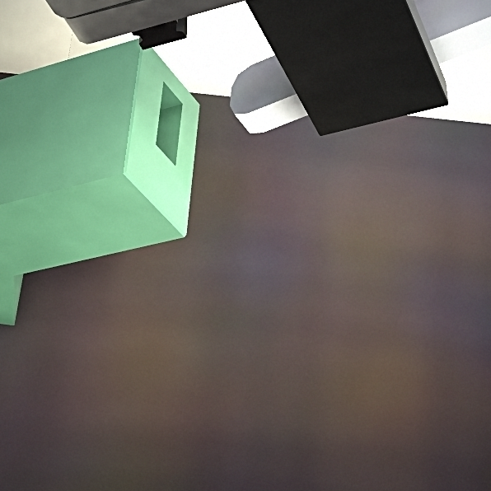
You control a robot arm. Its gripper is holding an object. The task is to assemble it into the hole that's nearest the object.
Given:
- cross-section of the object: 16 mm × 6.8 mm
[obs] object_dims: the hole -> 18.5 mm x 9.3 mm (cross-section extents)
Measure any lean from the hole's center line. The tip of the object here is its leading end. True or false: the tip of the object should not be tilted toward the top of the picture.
False
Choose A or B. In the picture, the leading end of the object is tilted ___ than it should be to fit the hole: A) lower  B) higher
A
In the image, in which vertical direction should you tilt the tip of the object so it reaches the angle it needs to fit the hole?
Up
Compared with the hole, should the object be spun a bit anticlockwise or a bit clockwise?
anticlockwise
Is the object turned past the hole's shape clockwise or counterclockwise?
clockwise
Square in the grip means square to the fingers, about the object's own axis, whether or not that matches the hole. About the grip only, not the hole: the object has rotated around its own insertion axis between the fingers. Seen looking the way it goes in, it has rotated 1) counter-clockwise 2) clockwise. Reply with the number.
2
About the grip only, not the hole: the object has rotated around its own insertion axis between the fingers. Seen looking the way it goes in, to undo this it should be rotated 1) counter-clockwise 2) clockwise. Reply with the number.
1
